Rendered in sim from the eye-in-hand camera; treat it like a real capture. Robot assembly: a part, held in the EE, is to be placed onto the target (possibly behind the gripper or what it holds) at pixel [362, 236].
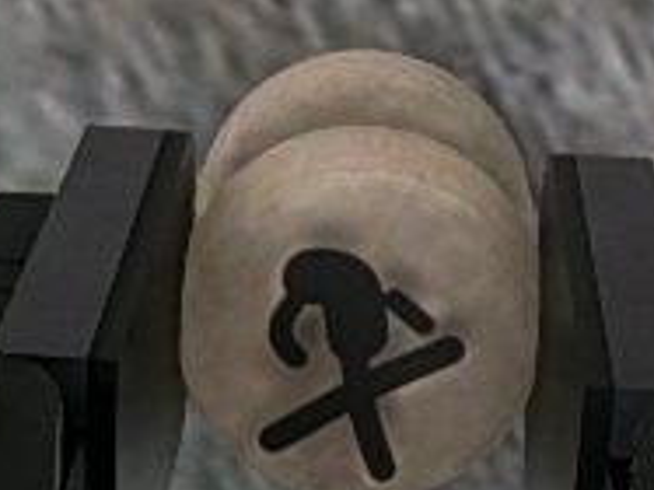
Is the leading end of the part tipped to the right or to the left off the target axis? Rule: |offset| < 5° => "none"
none
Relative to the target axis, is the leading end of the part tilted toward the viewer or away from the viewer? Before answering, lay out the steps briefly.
If it were straight, the part would be seen about 17° from end-on
It's seen about 24° from end-on
Its tail end leans 24 - 17 = 7° away from the viewer, so its leading end points toward the viewer
=> toward
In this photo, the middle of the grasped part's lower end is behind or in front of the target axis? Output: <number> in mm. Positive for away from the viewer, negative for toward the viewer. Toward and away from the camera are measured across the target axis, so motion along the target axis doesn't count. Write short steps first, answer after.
Leading end at (363, 281), target at (362, 236)
Gap along the axis ≈ 10.3 mm
Pushed straight on, it lands at (366, 241)
Its miss has a component of 4.4 px away from the viewer
Scale that way ≈ 13.15 px/mm
Offset = 4.4 / 13.15 = 0.3 mm
=> 0.3
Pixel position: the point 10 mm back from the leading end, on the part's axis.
(358, 343)
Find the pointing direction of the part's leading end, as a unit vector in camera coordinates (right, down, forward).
[-0.01, -0.38, 0.92]
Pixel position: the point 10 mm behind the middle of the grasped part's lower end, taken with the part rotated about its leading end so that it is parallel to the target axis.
(360, 325)
